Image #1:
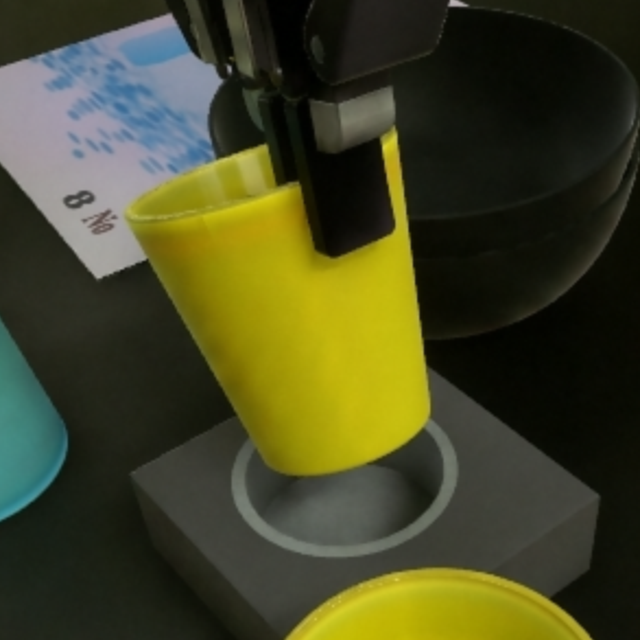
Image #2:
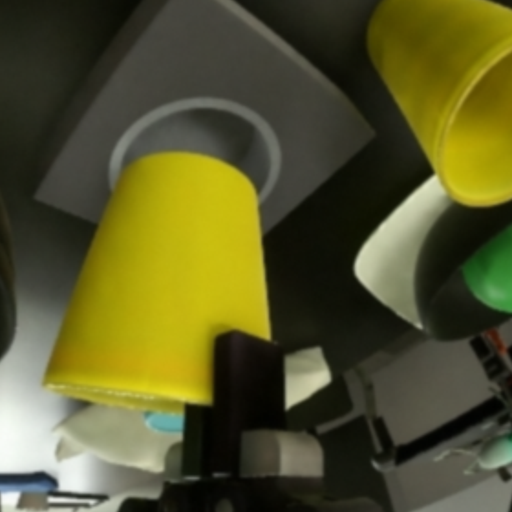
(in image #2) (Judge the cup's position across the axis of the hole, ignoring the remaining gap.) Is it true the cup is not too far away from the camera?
Yes
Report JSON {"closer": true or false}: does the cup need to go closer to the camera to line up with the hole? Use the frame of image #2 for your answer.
{"closer": false}
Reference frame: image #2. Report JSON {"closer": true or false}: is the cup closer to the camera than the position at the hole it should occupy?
{"closer": true}
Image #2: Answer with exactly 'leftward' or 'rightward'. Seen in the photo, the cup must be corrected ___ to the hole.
rightward
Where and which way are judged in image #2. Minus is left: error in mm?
-5.2 mm
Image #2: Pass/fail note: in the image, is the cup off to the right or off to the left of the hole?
Off to the left
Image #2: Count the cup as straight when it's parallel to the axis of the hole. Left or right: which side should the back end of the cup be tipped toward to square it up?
Right
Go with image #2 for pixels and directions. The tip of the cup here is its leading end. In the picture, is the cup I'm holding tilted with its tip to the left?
No
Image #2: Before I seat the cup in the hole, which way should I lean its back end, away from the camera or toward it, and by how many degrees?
Toward the camera, by 15 degrees.
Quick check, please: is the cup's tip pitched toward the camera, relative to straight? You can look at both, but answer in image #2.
Yes
